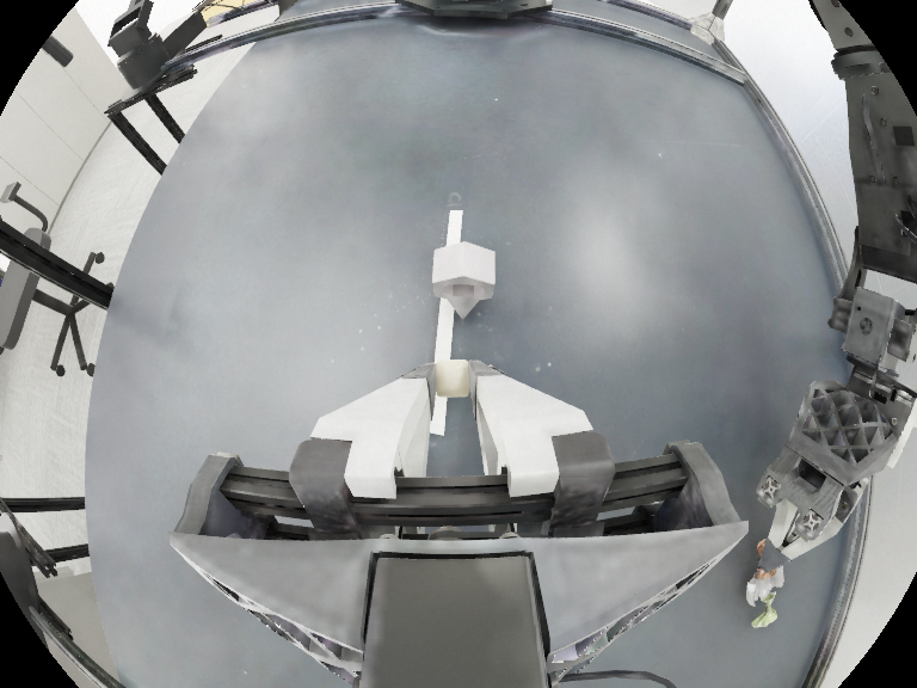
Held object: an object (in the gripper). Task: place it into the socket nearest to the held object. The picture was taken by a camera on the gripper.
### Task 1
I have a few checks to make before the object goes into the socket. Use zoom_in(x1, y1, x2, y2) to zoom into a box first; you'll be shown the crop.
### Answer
zoom_in(370, 230, 570, 430)
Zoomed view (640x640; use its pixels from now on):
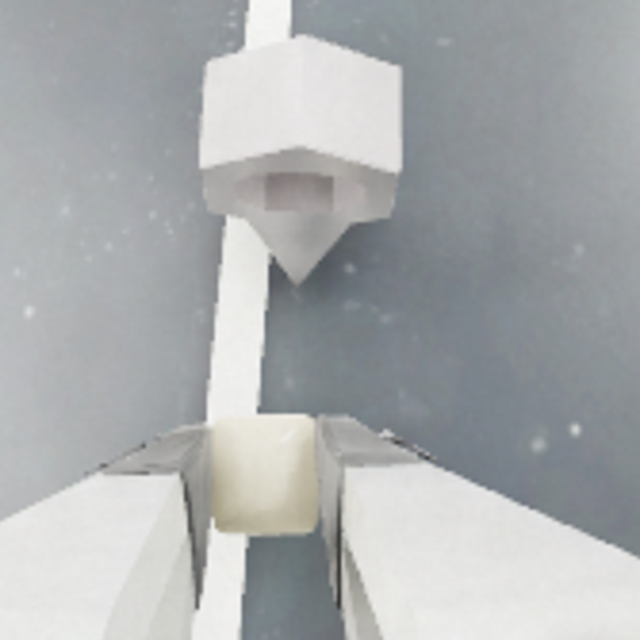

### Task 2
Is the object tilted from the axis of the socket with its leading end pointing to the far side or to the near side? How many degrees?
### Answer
0°

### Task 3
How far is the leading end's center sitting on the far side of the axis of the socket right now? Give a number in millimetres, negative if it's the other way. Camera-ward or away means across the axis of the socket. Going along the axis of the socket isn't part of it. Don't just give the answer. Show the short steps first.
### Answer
Leading end at (263, 417), socket at (299, 193)
Gap along the axis ≈ 32.6 mm
Pushed straight in, it lands at (271, 212)
Its miss has a component of 20.1 px to the far side
Scale that way ≈ 2.55 px/mm
Offset = 20.1 / 2.55 = 7.9 mm
Final answer: 7.9

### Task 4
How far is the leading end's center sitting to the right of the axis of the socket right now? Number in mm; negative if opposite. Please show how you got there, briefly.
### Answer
Leading end at (263, 417), socket at (299, 193)
Gap along the axis ≈ 32.6 mm
Pushed straight in, it lands at (271, 212)
Its miss has a component of 26.7 px left
Scale that way ≈ 6.56 px/mm
Offset = 26.7 / 6.56 = 4.1 mm
Final answer: -4.1

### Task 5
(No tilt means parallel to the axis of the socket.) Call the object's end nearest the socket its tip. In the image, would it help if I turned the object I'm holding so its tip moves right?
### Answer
Yes

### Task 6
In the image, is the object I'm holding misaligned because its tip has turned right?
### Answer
No

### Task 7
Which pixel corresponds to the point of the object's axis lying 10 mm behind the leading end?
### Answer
(265, 484)

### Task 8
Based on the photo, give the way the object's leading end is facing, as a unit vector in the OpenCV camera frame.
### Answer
[-0.03, -0.97, 0.25]

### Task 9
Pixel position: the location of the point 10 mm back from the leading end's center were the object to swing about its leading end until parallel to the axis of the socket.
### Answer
(260, 484)
